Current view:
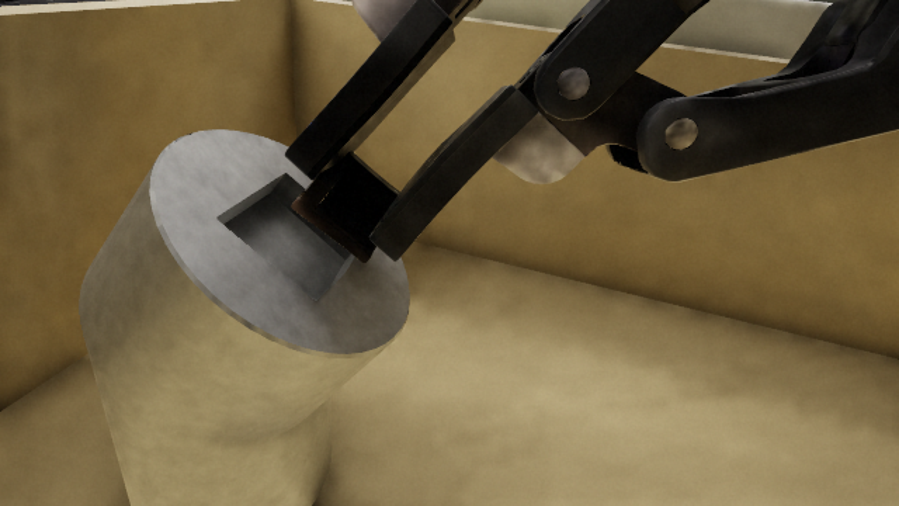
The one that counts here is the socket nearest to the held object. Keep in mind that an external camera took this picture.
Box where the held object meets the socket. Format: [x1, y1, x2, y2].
[110, 126, 490, 506]
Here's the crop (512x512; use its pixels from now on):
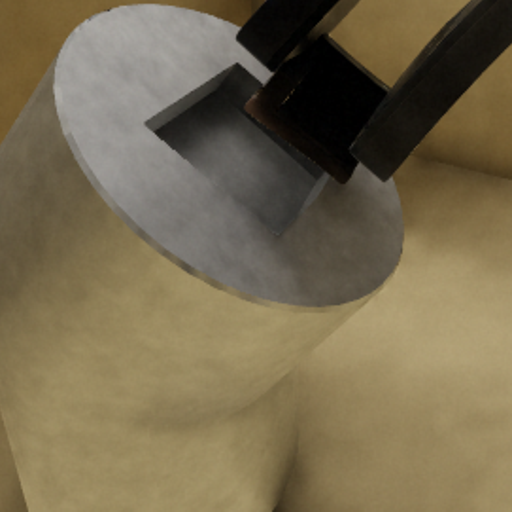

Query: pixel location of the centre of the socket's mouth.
(257, 143)

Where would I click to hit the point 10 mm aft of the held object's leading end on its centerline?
(350, 77)

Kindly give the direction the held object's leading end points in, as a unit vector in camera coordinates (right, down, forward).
[-0.67, 0.70, 0.24]

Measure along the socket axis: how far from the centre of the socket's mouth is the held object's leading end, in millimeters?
4.5 mm

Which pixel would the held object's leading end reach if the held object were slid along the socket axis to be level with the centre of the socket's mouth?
(290, 146)

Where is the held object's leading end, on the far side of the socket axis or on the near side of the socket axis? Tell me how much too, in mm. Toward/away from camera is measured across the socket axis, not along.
Far side, 4.9 mm

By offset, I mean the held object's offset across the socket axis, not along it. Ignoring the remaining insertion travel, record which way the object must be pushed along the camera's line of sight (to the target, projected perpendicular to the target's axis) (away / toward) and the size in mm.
Toward, 4.9 mm

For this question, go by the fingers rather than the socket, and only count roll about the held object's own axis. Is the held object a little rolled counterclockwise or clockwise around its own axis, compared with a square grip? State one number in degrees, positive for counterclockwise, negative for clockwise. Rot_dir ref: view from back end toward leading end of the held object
5

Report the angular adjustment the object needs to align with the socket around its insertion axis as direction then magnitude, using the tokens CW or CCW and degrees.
CW 6

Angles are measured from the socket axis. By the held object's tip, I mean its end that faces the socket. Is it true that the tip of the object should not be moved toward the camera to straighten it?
Yes

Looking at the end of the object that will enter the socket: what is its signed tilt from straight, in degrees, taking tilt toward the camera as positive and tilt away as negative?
12°

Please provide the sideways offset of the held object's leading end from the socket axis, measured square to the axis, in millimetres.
6.2 mm
